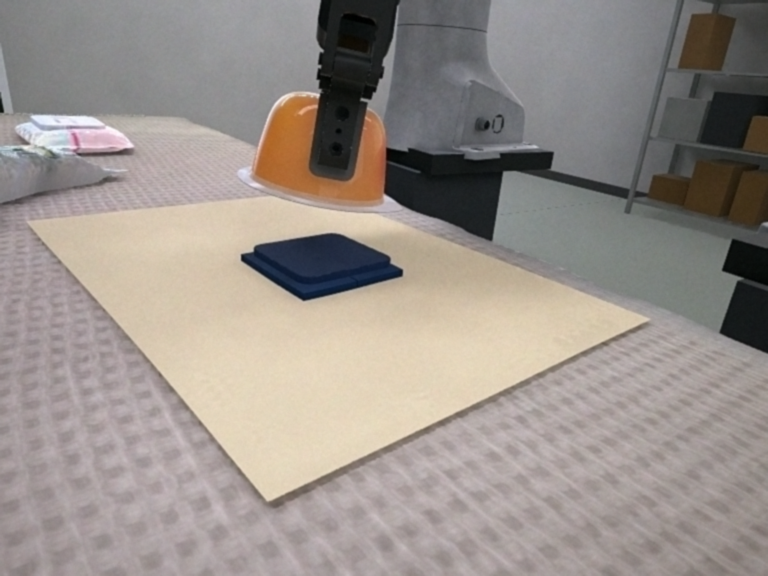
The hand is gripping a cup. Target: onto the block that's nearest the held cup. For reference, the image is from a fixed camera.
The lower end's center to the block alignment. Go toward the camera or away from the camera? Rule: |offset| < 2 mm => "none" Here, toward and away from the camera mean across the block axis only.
toward

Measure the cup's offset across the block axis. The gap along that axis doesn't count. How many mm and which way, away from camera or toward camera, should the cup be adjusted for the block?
10.6 mm toward the camera.

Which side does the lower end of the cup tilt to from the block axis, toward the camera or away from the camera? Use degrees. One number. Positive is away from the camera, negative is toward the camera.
-1

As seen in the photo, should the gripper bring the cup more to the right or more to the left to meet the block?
It should bring it more to the right.

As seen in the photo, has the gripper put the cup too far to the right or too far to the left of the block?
It has put it too far to the left.

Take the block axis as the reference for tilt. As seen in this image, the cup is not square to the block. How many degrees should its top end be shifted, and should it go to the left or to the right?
8 degrees, to the left

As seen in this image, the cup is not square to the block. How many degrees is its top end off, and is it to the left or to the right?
8 degrees, to the right
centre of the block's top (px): (322, 252)
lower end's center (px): (321, 189)
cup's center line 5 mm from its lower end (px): (323, 181)
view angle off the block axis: 71°
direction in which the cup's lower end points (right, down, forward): [-0.22, 0.91, 0.35]
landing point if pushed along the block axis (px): (320, 246)
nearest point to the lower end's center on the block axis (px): (324, 194)
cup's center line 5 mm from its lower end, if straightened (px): (322, 180)
